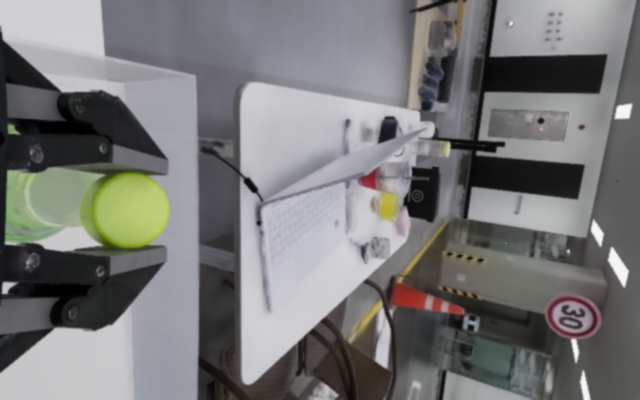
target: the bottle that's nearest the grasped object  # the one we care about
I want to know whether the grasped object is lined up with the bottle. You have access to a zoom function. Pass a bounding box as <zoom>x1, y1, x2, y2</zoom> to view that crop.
<zoom>0, 90, 210, 300</zoom>
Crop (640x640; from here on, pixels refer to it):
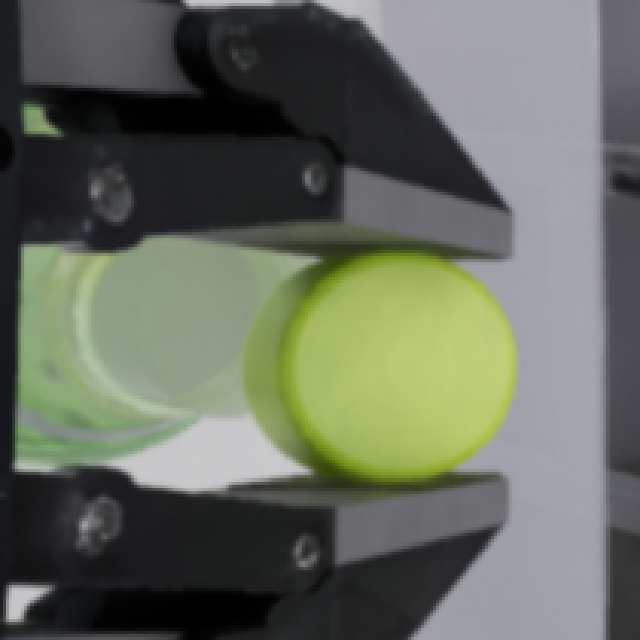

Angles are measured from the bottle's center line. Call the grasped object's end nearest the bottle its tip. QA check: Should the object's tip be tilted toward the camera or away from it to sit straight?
The tip should be tilted 16° toward the camera.

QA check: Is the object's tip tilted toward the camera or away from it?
The tip is tilted 16° away from the camera.

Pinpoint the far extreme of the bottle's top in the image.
(327, 345)

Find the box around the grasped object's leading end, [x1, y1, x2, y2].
[240, 252, 480, 480]

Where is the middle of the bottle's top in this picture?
(241, 324)

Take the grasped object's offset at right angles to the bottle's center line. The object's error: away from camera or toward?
Away from the camera.

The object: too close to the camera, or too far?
Too far

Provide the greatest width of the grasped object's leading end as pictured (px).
240

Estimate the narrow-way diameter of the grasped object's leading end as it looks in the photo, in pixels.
228

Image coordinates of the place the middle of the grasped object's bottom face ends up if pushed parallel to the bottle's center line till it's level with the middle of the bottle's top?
(279, 345)

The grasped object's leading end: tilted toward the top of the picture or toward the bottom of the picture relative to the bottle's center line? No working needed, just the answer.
down

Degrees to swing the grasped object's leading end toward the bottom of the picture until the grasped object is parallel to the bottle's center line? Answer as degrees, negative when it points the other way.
-6

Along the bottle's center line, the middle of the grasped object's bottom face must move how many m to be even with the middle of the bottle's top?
0.0190 m

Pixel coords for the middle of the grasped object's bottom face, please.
(369, 366)
